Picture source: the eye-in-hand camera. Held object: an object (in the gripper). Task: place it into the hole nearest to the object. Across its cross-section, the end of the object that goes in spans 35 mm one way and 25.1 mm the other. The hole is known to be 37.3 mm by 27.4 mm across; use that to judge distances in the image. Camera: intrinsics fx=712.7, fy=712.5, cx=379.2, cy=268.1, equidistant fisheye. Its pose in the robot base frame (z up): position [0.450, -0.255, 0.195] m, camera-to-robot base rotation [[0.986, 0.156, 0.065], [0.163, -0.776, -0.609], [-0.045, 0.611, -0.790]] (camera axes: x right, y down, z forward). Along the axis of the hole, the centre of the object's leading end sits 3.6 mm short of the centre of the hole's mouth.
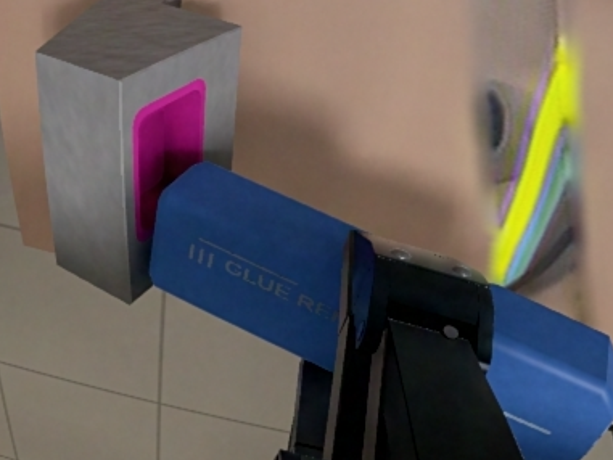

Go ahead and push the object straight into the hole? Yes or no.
No. Tilt the object's tail end 11° nearer to the camera, pivoting on its leading end. Turn it 2° anticlockwise, as seen from its tail end. Move the object 15.6 mm toward the top of the picture and 8.2 mm nearer to the camera. Then guide it straight in.
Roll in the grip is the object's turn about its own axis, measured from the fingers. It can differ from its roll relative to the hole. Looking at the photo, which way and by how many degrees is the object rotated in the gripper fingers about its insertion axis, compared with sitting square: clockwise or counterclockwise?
counterclockwise, 5°
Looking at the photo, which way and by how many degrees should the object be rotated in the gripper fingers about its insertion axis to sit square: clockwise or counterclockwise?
clockwise, 5°
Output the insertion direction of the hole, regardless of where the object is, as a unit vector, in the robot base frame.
[-0.92, 0.00, -0.39]
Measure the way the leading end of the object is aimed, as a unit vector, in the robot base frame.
[-0.96, 0.13, -0.26]
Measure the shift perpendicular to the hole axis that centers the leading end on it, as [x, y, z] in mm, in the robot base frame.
[1.4, 17.2, -3.4]
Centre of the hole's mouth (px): (170, 160)
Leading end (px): (172, 220)
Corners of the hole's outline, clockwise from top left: (137, 120), (201, 86), (197, 194), (141, 235)
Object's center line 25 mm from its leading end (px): (245, 254)
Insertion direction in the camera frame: [-0.89, -0.38, 0.25]
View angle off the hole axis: 57°
